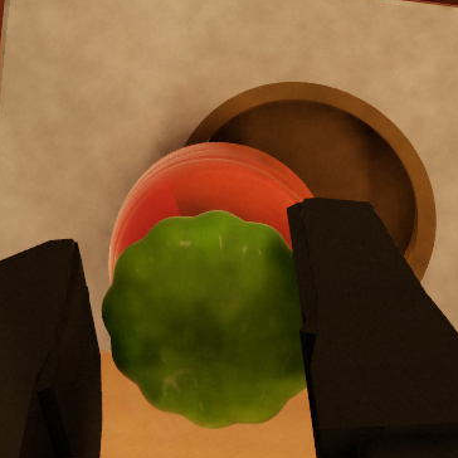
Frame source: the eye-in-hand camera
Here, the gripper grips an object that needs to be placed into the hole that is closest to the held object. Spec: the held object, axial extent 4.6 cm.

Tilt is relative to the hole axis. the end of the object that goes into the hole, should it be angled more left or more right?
right

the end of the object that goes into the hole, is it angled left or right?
left

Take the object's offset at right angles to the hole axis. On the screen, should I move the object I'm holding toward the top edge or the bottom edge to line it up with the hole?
top

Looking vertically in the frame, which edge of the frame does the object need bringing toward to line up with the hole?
The top edge

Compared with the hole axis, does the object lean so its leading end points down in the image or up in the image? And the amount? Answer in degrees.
down, 1 deg

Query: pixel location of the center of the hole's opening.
(296, 218)

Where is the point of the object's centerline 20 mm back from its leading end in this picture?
(215, 278)

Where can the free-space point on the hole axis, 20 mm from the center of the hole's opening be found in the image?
(290, 245)

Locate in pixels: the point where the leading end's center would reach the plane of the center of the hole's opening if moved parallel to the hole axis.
(224, 238)
